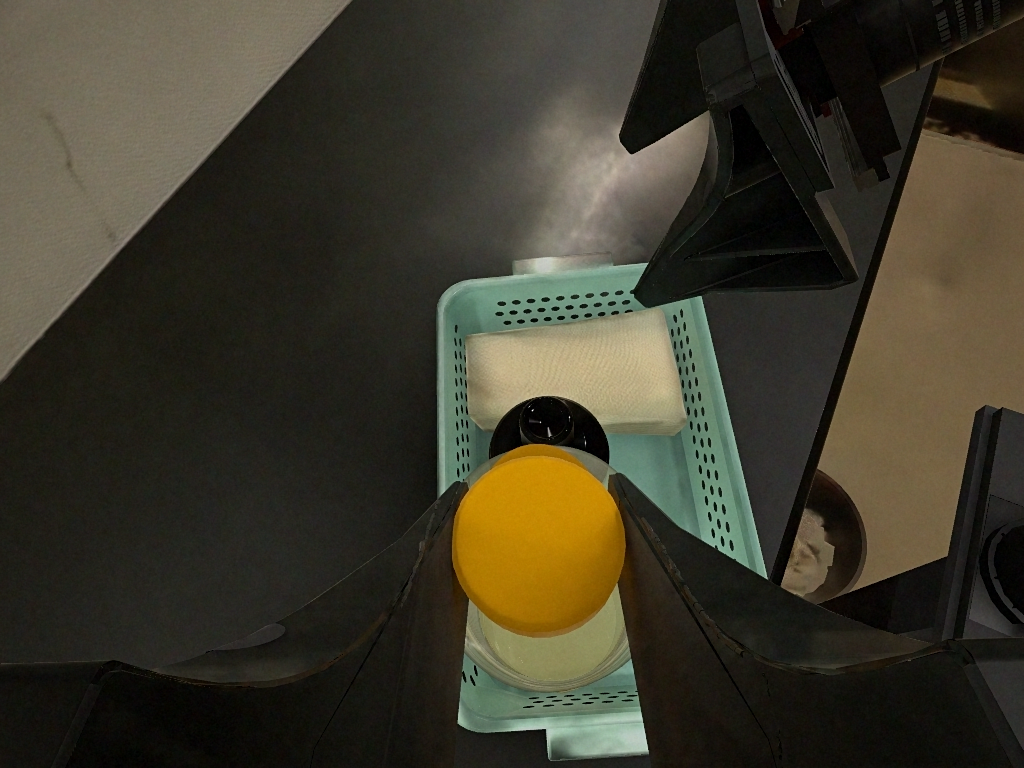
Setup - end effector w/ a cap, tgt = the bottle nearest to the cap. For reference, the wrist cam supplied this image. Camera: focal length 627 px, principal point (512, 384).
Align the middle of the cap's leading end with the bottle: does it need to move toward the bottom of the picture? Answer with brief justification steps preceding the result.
Leading end at (539, 552), bottle at (537, 494)
Gap along the axis ≈ 17.8 mm
Pushed straight on, it lands at (542, 568)
Its miss has a component of 73.7 px toward the bottom of the picture
Scale that way ≈ 4.19 px/mm
Offset = 73.7 / 4.19 = 17.6 mm
Final answer: no

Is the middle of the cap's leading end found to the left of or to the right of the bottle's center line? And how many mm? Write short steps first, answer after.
Leading end at (539, 552), bottle at (537, 494)
Gap along the axis ≈ 17.8 mm
Pushed straight on, it lands at (542, 568)
Its miss has a component of 3.9 px right
Scale that way ≈ 4.19 px/mm
Offset = 3.9 / 4.19 = 0.9 mm
Final answer: 0.9 mm right

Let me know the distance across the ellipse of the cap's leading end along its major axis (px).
162

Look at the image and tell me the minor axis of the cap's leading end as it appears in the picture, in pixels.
158

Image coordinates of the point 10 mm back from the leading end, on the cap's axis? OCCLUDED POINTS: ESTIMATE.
(537, 542)

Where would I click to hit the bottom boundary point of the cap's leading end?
(541, 638)

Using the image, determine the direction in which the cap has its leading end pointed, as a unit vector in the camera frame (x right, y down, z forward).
[0.07, 0.44, 0.90]

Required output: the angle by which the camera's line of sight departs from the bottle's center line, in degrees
16

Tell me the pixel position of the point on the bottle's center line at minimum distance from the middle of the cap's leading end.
(533, 471)
